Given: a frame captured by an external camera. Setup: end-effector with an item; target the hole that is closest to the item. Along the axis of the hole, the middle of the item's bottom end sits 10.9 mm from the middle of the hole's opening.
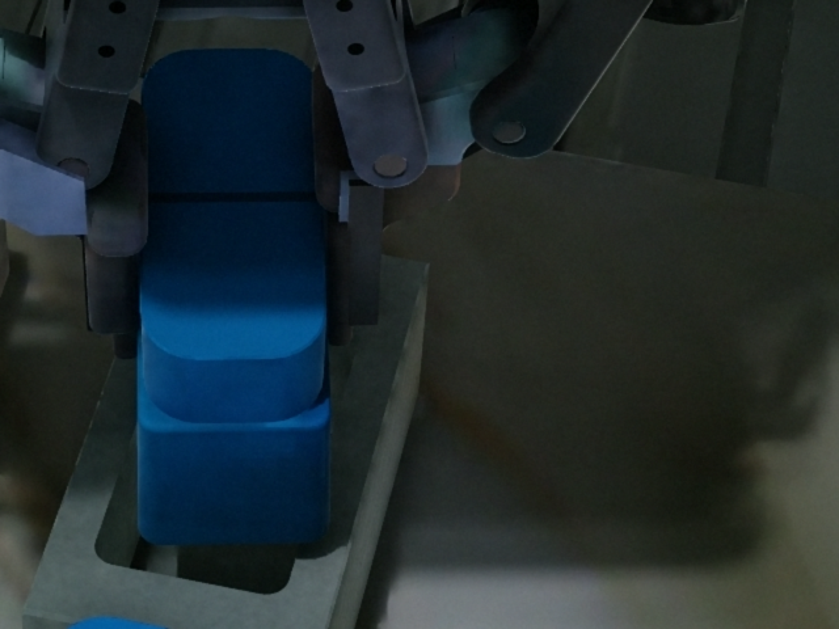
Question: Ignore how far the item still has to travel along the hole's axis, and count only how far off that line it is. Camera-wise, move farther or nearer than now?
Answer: Nearer
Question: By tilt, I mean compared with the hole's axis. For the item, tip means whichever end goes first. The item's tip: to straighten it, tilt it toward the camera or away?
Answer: Toward, by 9°.
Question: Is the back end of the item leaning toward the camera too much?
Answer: Yes
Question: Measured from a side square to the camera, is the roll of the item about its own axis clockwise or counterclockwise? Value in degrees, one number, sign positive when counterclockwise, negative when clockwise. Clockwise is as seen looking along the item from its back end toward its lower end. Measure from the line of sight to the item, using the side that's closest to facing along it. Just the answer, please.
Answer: 1
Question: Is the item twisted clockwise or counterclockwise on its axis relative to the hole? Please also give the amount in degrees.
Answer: Counterclockwise, 15°
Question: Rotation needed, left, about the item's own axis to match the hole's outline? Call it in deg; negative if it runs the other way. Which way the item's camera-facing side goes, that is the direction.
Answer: 15
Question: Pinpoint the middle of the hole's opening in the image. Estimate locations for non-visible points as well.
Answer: (232, 435)
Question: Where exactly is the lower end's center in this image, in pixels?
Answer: (231, 383)
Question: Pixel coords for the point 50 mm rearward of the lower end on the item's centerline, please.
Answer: (231, 220)
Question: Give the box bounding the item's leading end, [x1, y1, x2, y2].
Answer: [137, 231, 330, 546]
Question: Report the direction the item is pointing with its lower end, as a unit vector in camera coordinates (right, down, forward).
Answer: [-0.05, 0.55, 0.84]
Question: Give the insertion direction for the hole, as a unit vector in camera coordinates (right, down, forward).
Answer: [-0.06, 0.67, 0.74]
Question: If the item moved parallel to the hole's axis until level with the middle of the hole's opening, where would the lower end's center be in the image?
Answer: (230, 424)
